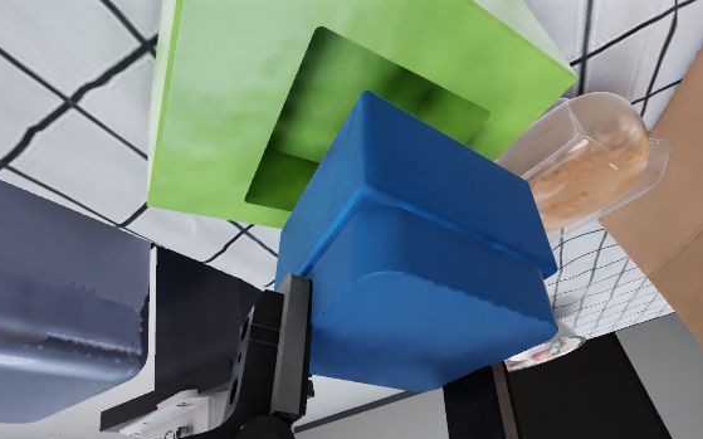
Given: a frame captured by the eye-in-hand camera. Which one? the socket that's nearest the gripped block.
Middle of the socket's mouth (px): (362, 159)
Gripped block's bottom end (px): (396, 207)
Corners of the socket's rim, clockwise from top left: (317, 23), (492, 112), (386, 230), (243, 202)
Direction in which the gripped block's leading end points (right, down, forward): [-0.02, -0.86, 0.51]
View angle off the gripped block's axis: 46°
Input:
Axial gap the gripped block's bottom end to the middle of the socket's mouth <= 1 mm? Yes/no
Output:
No
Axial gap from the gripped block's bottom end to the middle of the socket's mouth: 17 mm
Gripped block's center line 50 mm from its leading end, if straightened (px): (439, 337)
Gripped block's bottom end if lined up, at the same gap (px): (373, 195)
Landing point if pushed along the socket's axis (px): (385, 172)
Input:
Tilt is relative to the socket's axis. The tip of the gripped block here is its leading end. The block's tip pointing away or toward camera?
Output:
away
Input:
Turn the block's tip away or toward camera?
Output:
toward
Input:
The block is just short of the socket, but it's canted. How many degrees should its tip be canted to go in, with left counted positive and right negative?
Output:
+10°
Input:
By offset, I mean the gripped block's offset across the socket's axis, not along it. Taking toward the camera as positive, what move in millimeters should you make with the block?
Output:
10 mm
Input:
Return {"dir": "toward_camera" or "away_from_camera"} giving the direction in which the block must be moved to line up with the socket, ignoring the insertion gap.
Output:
{"dir": "toward_camera"}
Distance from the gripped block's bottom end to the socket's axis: 12 mm
